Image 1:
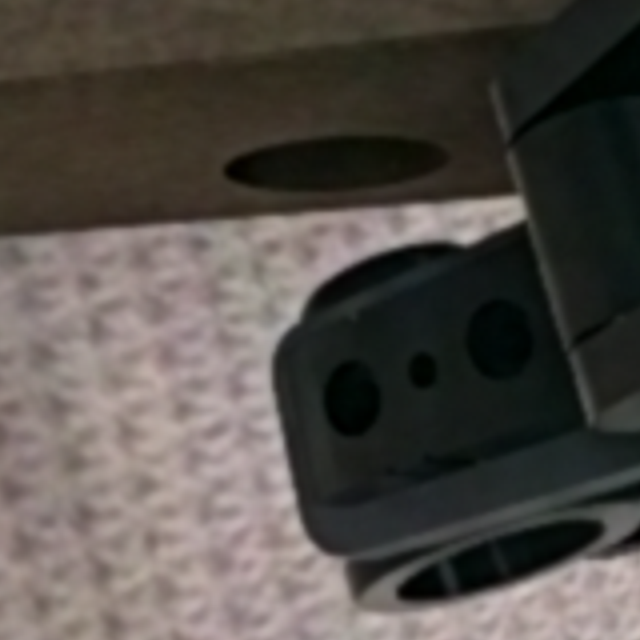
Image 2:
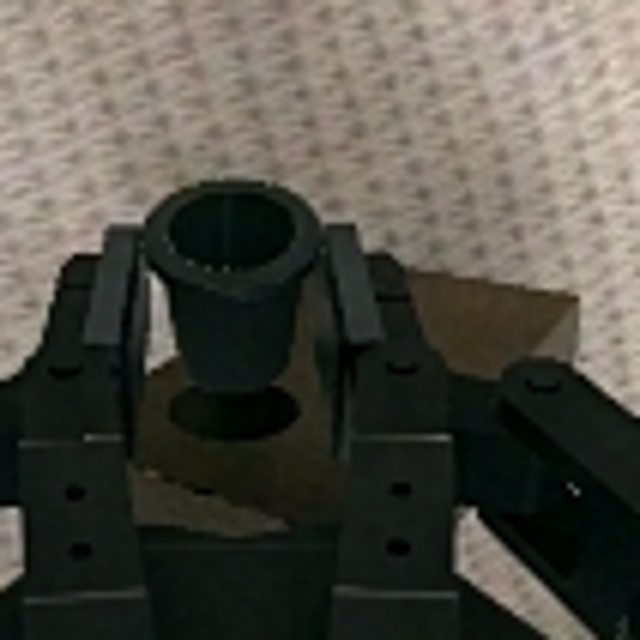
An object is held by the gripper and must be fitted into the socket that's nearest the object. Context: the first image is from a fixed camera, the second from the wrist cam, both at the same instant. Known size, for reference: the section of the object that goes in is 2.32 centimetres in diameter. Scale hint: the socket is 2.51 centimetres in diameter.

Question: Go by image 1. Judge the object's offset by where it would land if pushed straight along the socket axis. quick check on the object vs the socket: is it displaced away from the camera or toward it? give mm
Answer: toward the camera, 3.8 mm

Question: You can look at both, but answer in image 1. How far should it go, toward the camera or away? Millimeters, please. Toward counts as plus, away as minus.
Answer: -3.8 mm

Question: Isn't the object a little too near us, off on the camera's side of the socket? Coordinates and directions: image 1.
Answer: Yes

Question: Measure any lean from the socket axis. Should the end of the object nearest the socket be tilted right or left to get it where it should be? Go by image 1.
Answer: right

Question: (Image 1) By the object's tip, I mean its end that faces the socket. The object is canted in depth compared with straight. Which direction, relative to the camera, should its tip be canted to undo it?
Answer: Toward the camera

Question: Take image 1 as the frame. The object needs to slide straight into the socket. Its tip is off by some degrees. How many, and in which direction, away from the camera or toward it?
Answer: 12 degrees, away from the camera.

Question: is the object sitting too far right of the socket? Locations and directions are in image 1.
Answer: yes

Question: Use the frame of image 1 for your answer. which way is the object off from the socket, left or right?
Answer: right

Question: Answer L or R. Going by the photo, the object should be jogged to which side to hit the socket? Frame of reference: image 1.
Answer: L
